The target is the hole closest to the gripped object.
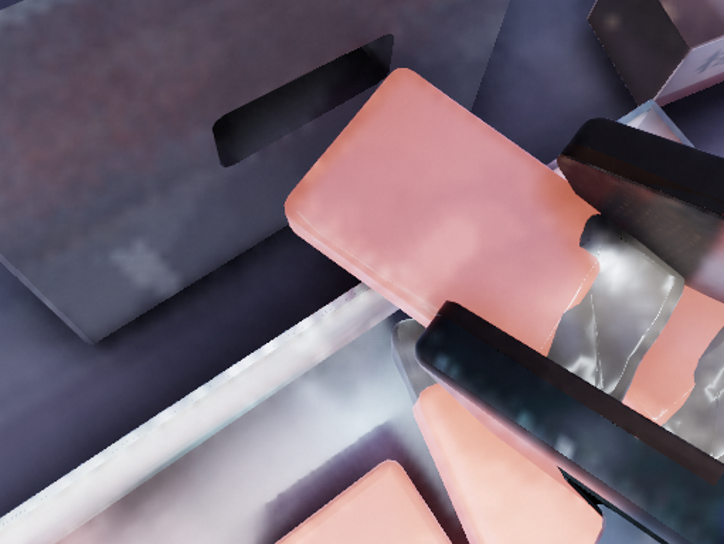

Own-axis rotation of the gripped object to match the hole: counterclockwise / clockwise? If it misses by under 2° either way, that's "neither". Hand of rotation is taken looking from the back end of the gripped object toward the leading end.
Clockwise
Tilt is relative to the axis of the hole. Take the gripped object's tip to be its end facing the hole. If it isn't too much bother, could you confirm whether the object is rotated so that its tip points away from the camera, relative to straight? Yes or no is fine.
No
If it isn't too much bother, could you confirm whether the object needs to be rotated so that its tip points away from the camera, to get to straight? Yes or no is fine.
Yes
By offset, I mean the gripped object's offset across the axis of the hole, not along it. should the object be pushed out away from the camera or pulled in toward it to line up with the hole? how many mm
pulled in toward the camera, 0.8 mm
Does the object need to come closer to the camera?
Yes.
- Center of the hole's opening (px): (308, 97)
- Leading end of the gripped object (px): (341, 141)
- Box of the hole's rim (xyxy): [212, 36, 394, 165]
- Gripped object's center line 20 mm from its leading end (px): (479, 240)
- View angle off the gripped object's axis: 80°
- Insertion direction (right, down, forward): [-0.62, -0.75, 0.24]
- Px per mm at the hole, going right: 8.6
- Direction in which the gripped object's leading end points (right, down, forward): [-0.81, -0.58, 0.02]
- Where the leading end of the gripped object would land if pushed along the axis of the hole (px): (310, 99)
